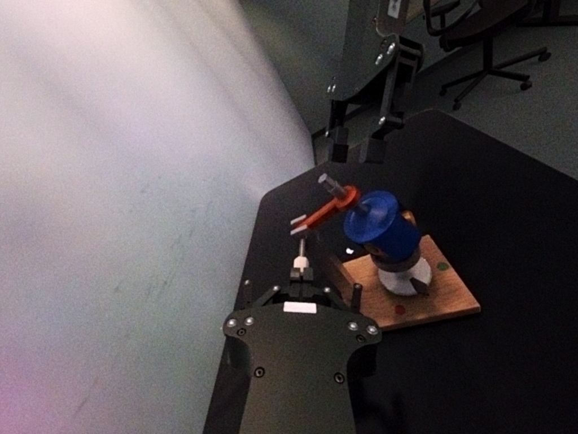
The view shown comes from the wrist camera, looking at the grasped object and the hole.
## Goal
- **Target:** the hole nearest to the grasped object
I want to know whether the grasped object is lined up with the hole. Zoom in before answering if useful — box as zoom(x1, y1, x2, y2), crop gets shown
zoom(260, 190, 360, 290)
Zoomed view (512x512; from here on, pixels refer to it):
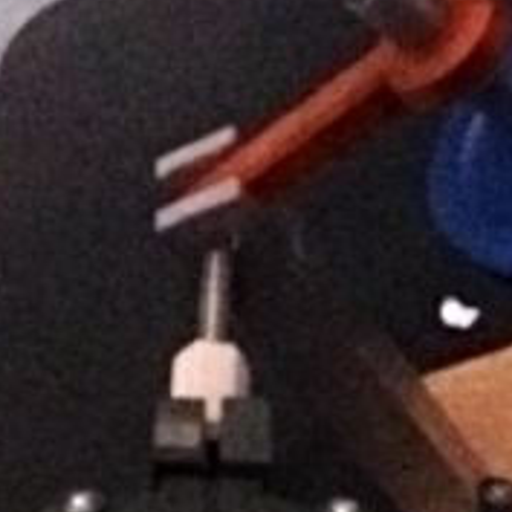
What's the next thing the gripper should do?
Swing the grasped object's rear end 4° right and 2° farther from the camera, pivoting on its leading end. Move the grasped object 1 mm right and 4 mm closer to the camera. Then push it straight in.
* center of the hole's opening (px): x=220, y=241
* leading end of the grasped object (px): x=218, y=257
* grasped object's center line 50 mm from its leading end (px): x=206, y=461
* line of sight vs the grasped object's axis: 45°
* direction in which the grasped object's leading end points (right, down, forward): [0.10, -0.62, 0.78]
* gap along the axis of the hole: 1 mm
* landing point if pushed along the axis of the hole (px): x=218, y=253
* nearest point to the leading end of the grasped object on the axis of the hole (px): x=220, y=245
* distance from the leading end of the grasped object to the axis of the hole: 4 mm
